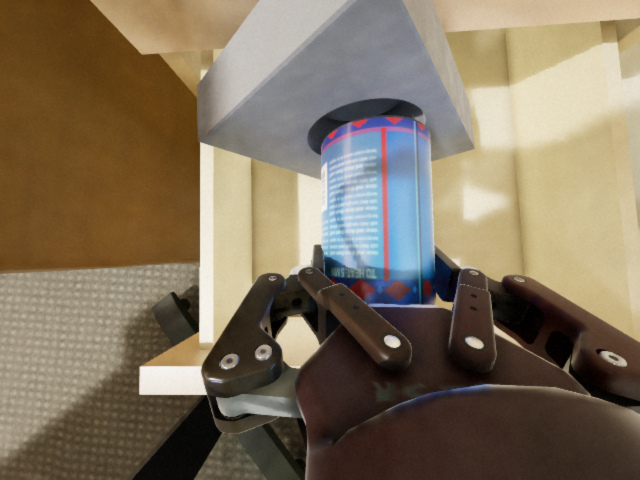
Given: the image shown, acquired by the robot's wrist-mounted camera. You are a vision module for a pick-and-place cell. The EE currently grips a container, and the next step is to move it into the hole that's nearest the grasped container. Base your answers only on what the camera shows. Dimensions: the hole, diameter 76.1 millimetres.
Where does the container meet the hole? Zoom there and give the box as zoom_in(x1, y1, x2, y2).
zoom_in(210, 50, 530, 370)
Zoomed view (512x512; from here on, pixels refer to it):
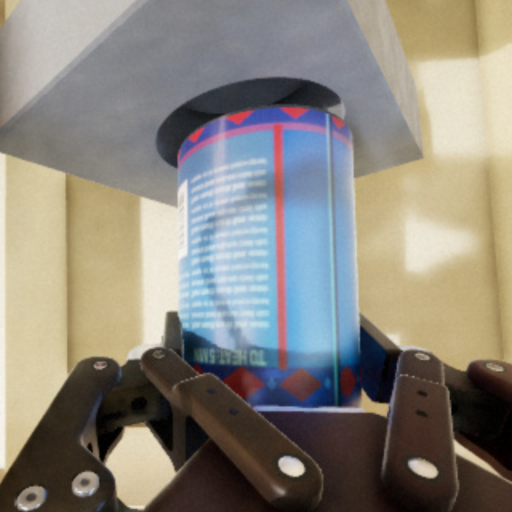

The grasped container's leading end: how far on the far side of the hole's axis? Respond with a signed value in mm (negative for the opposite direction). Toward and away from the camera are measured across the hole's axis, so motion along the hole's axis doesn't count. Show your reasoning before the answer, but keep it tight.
Leading end at [260, 153], hole at [245, 139]
Gap along the axis ≈ 2.6 mm
Pushed straight in, it lands at [260, 147]
Its miss has a component of 11.0 px away from the camera
Scale that way ≈ 1.1 px/mm
Offset = 11.0 / 1.1 = 10.0 mm
Answer: 10.0

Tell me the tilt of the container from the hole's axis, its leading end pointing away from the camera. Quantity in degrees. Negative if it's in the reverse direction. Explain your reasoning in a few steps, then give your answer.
If it were straight, the container would be seen about 65° from end-on
It's seen about 64° from end-on
Its back end leans 65 - 64 = 1° towards the camera, so its leading end points away from the camera
Answer: 1

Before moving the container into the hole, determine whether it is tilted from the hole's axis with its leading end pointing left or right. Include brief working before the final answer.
Leading end at [260, 153]
50 mm back along its center line: [262, 265]
If it were straight, that would be at [268, 265]
The difference has a component of 6.5 px left
At about 2.37 px/mm, that's 6.5 / 2.37 = 2.7 mm
Its back end leans asin(2.7 / 50) = 3° that way, so its leading end points right
Answer: right
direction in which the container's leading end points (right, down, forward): [0.00, -1.00, 0.07]
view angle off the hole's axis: 63 degrees
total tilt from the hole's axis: 3 degrees
